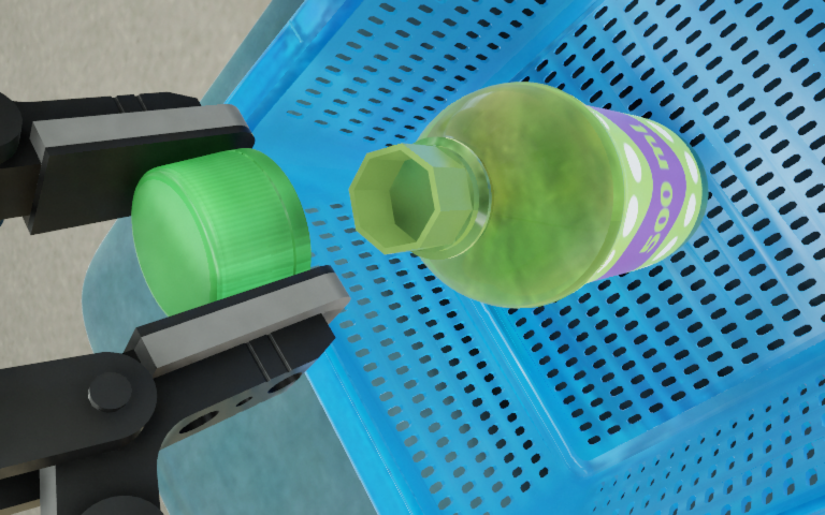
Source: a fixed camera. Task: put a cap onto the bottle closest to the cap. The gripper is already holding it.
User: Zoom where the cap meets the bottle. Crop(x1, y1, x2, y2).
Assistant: crop(150, 0, 580, 430)
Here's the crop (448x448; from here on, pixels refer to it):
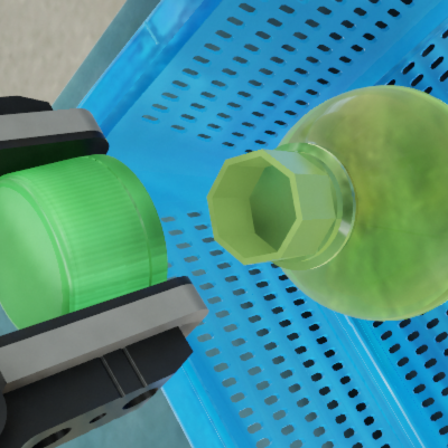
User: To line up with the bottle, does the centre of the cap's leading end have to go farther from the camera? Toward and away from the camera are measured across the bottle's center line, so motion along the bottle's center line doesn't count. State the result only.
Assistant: no
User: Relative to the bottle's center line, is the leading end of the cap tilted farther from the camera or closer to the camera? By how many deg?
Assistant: 12° closer
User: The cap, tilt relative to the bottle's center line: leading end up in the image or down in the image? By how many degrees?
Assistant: 10° up
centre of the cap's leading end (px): [115, 239]
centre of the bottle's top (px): [252, 208]
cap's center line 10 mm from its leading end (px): [65, 252]
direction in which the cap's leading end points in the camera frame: [0.69, -0.25, 0.68]
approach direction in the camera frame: [0.54, -0.08, 0.83]
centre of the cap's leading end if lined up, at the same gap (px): [136, 211]
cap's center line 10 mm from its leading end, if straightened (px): [71, 242]
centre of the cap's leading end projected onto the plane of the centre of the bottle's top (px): [232, 231]
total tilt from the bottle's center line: 16°
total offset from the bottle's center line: 7.3 mm
